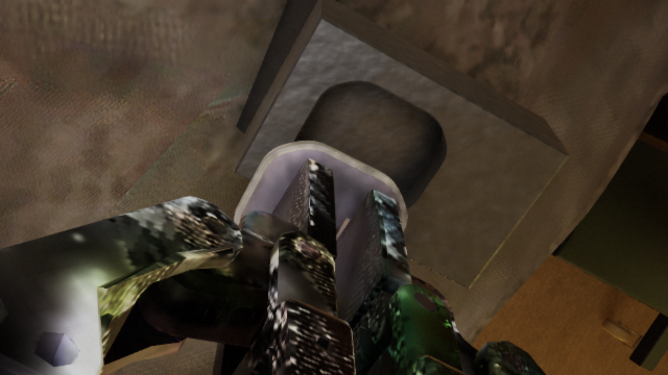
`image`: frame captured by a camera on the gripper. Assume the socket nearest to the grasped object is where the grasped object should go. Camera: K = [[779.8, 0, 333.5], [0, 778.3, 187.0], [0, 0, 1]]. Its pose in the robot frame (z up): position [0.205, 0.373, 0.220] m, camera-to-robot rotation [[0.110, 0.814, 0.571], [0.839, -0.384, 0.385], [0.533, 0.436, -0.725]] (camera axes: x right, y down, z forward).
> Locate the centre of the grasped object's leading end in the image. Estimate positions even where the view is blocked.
(320, 216)

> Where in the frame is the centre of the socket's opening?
(369, 150)

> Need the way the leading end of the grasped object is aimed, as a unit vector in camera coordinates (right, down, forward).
[-0.11, -0.33, 0.94]

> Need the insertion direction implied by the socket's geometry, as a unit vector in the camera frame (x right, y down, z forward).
[0.00, -0.43, 0.90]

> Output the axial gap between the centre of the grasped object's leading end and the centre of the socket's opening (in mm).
38 mm

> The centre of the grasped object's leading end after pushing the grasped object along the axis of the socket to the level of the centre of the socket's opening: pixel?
(322, 157)

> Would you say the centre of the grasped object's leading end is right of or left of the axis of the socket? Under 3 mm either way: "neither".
left

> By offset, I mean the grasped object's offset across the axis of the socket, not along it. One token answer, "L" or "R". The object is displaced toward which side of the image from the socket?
L

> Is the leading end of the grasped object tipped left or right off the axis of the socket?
left

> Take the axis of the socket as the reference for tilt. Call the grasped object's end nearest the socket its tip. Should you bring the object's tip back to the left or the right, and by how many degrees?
The right, 6°

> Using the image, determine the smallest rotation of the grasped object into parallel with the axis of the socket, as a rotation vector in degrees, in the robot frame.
[7, 4, 4]

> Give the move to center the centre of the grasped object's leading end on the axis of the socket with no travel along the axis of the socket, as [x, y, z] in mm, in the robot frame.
[-0.5, 12.2, 7.3]

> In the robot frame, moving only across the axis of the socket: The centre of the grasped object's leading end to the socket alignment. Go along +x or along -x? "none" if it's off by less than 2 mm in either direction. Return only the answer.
none

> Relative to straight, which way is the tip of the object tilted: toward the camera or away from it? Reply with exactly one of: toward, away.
away

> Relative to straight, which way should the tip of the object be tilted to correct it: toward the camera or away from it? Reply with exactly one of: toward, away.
toward

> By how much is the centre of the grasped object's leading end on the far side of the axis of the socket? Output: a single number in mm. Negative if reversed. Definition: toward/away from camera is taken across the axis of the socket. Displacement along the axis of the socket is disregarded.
1
